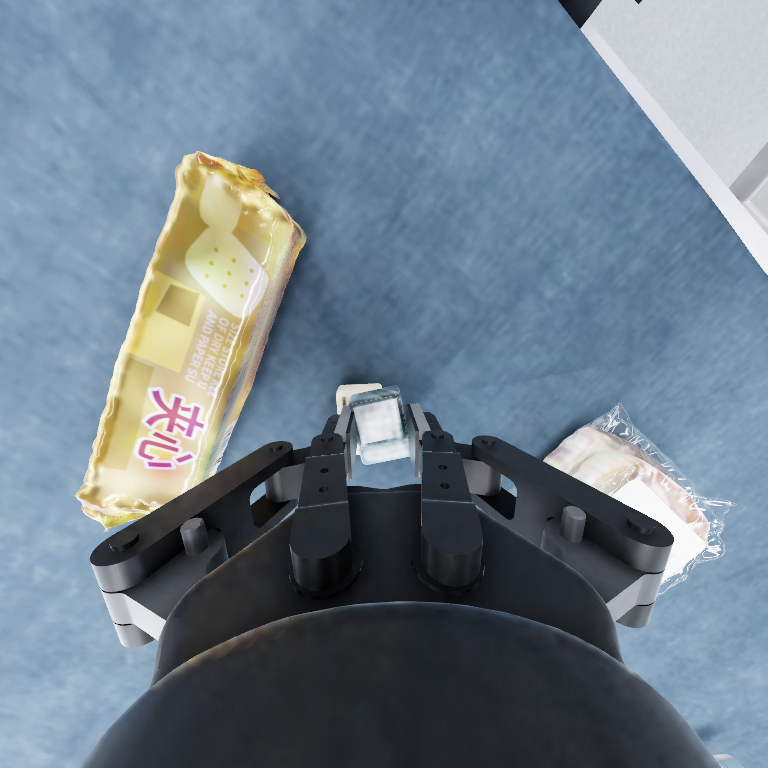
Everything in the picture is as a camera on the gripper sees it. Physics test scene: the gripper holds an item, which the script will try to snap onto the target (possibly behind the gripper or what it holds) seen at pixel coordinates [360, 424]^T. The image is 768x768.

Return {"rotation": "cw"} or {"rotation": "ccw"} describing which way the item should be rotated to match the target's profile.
{"rotation": "cw"}
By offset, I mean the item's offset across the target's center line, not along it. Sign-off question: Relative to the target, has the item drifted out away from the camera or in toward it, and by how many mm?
In toward the camera, 4.8 mm
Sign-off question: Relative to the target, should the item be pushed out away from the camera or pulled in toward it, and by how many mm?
Out away from the camera, 4.8 mm
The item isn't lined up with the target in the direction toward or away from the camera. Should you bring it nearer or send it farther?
Farther
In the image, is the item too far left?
No
